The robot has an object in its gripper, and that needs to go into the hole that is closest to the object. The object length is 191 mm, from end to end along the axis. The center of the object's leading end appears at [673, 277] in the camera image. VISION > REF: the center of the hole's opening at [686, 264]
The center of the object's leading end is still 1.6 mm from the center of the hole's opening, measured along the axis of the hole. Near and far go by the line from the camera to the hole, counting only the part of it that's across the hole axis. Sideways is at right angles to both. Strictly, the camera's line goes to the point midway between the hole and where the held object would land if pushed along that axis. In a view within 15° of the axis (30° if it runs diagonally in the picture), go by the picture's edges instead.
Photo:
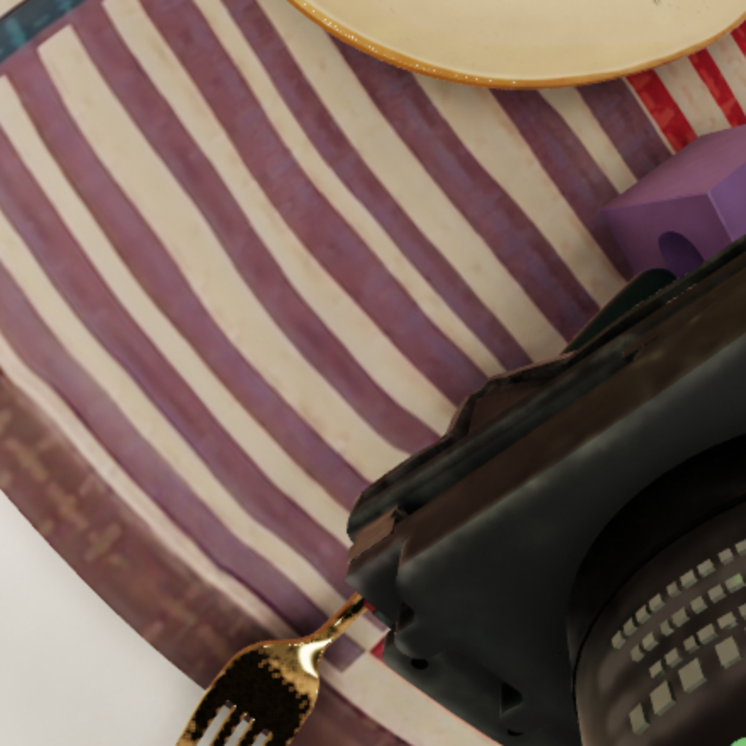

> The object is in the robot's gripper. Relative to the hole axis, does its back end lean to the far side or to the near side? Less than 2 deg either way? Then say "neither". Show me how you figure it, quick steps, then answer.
Leading end at [673, 277]
50 mm back along its center line: [548, 406]
If it were straight, that would be at [539, 393]
The difference has a component of 3.2 px to the far side
At about 1.13 px/mm, that's 3.2 / 1.13 = 2.8 mm
Its back end leans asin(2.8 / 50) = 3° that way, so its leading end points to the near side
Final answer: far side
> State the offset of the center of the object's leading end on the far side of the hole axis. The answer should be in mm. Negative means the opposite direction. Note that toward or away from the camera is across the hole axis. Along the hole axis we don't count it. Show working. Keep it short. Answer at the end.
Leading end at [673, 277], hole at [686, 264]
Gap along the axis ≈ 1.6 mm
Pushed straight in, it lands at [677, 273]
Its miss has a component of 12.8 px to the far side
Scale that way ≈ 1.9 px/mm
Offset = 12.8 / 1.9 = 6.7 mm
Final answer: +6.7
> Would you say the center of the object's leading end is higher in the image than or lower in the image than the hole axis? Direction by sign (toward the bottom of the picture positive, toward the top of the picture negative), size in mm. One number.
+0.2
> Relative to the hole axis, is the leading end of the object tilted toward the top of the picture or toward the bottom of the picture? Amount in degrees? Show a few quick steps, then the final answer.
Leading end at [673, 277]
50 mm back along its center line: [548, 406]
If it were straight, that would be at [539, 393]
The difference has a component of 16.0 px toward the bottom of the picture
At about 4.07 px/mm, that's 16.0 / 4.07 = 3.9 mm
Its back end leans asin(3.9 / 50) = 4° that way, so its leading end points toward the top of the picture
Final answer: up, 4 deg
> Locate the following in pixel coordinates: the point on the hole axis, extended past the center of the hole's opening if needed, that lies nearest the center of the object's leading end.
[682, 268]
